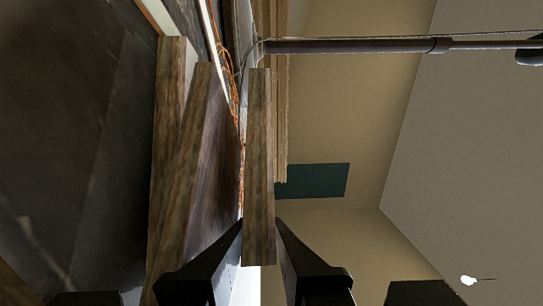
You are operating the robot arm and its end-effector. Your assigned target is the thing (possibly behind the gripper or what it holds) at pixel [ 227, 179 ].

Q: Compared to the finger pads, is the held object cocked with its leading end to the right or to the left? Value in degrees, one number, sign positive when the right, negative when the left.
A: -90
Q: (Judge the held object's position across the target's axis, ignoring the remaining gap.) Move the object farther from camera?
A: No
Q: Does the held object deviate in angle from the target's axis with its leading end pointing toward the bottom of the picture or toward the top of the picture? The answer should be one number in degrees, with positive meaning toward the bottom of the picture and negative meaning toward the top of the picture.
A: -1
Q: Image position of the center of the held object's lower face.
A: [253, 170]
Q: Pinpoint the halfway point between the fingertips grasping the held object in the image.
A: [262, 219]
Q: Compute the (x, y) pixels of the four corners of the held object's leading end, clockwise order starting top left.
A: [248, 67], [257, 140], [255, 245], [240, 267]
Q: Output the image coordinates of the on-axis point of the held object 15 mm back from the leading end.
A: [262, 170]
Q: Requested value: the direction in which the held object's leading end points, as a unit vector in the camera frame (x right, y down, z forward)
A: [-1.00, 0.01, -0.03]
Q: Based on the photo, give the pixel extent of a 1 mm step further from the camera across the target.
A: 0.2
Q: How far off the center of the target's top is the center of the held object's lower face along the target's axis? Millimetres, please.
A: 32 mm
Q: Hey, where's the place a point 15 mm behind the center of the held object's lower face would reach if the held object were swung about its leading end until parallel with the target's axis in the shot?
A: [262, 170]
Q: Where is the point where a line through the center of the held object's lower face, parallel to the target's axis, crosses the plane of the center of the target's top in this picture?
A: [231, 171]
